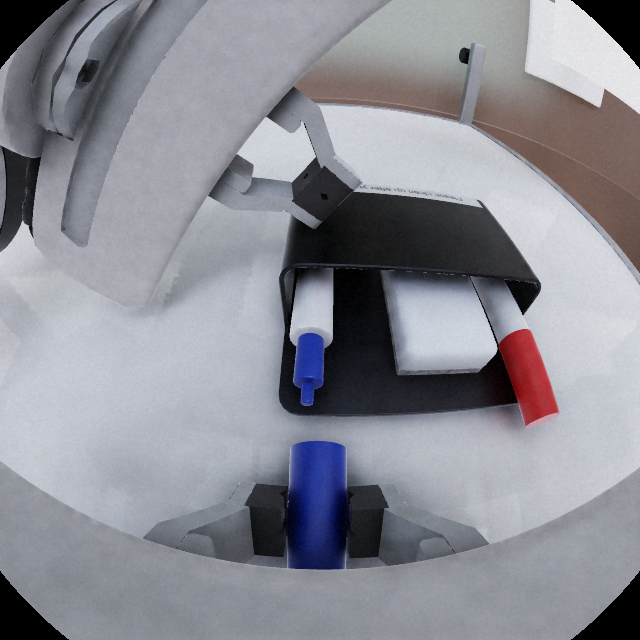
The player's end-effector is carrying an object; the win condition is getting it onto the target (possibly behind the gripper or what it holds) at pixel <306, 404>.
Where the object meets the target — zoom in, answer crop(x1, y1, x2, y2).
crop(220, 380, 430, 590)
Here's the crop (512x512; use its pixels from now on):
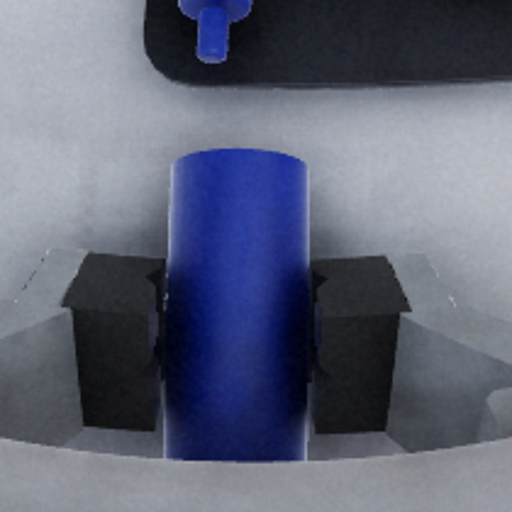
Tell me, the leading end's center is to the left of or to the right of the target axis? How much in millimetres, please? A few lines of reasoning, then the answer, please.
Leading end at (239, 171), target at (211, 59)
Gap along the axis ≈ 16.1 mm
Pushed straight on, it lands at (242, 65)
Its miss has a component of 31.2 px to the right
Scale that way ≈ 6.86 px/mm
Offset = 31.2 / 6.86 = 4.5 mm
=> Right, 4.5 mm
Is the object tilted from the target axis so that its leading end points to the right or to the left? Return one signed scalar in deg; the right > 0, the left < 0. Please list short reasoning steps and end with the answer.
Leading end at (239, 171)
30 mm back along its center line: (236, 385)
If it were straight, that would be at (234, 383)
The difference has a component of 1.2 px to the right
At about 8.02 px/mm, that's 1.2 / 8.02 = 0.1 mm
Its tail end leans asin(0.1 / 30) = 0° that way
=> 0
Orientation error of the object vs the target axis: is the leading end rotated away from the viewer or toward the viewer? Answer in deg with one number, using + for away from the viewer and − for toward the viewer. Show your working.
If it were straight, the object would be seen about 79° from end-on
It's seen about 71° from end-on
Its tail end leans 79 - 71 = 8° toward the viewer, so its leading end points away from the viewer
=> 8
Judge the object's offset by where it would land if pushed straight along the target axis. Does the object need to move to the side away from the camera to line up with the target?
No
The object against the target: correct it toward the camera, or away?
toward the camera
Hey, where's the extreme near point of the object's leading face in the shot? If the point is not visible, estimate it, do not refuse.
(242, 148)
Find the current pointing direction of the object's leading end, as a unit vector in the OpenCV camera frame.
[0.01, -0.70, 0.71]
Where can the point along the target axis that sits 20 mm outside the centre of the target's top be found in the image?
(205, 195)
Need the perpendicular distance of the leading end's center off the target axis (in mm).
4.9 mm
